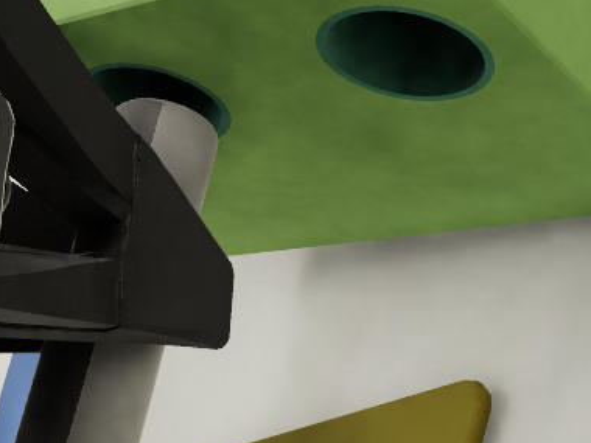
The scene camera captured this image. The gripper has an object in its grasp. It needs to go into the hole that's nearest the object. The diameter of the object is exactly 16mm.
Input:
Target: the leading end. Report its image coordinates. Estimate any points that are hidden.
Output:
(167, 120)

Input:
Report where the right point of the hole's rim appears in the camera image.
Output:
(222, 124)

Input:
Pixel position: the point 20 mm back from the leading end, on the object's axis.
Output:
(132, 245)

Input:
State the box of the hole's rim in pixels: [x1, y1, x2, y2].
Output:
[84, 67, 223, 139]

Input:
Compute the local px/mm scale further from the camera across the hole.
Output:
3.0

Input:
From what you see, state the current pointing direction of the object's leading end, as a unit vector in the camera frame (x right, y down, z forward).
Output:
[0.25, -0.86, 0.44]

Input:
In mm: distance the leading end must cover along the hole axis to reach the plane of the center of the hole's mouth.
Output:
6 mm

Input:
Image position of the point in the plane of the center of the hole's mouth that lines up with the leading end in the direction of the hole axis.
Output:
(176, 87)

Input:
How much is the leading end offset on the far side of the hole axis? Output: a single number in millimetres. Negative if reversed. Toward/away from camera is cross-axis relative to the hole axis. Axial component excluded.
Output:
-7

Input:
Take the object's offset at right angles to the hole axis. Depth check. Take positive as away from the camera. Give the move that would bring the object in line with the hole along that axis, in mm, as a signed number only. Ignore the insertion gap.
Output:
+7
